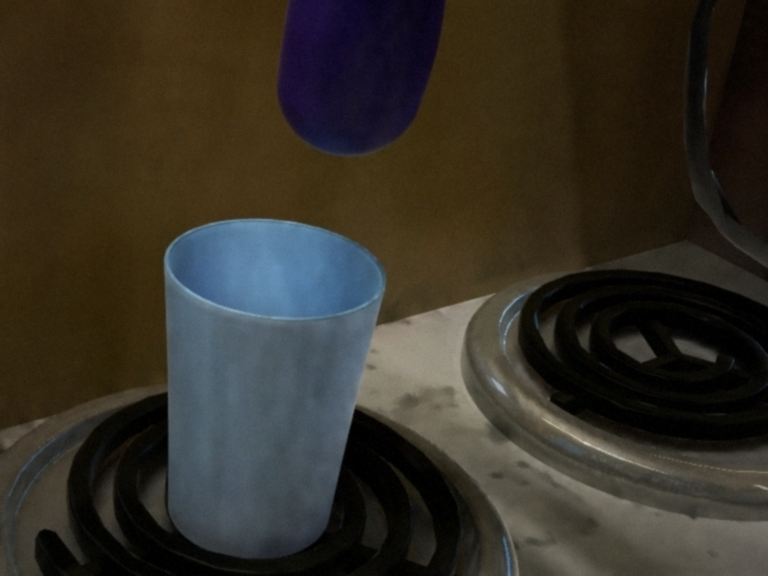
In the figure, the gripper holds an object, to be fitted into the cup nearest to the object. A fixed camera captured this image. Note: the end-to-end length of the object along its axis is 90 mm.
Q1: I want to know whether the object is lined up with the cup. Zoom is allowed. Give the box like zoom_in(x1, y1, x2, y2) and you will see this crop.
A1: zoom_in(40, 0, 500, 460)
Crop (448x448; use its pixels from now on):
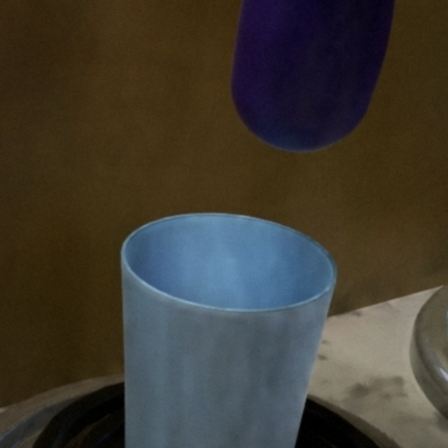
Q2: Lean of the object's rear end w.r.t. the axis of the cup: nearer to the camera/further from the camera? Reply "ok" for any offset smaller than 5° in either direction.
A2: ok
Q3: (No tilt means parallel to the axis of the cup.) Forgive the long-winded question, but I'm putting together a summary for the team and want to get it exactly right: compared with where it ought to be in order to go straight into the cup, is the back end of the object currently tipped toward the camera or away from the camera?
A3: Toward
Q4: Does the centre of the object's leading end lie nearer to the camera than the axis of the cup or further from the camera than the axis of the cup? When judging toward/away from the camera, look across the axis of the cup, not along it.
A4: further
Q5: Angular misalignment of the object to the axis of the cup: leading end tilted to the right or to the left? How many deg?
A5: 3° left
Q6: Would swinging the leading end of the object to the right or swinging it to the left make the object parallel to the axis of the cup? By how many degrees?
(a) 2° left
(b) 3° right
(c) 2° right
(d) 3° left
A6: b
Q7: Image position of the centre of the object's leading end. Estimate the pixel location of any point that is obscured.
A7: (288, 145)
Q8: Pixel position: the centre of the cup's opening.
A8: (230, 258)
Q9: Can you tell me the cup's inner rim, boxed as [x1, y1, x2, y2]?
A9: [125, 214, 333, 308]
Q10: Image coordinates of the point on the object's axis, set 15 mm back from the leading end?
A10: (300, 83)
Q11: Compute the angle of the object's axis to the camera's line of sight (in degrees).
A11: 66
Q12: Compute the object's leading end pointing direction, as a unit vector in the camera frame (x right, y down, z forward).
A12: [-0.19, 0.85, 0.50]
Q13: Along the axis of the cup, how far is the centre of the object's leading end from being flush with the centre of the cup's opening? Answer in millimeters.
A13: 26 mm
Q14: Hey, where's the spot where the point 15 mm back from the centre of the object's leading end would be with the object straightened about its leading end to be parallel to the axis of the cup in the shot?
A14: (297, 81)
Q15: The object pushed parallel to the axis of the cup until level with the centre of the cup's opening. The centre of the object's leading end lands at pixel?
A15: (275, 250)
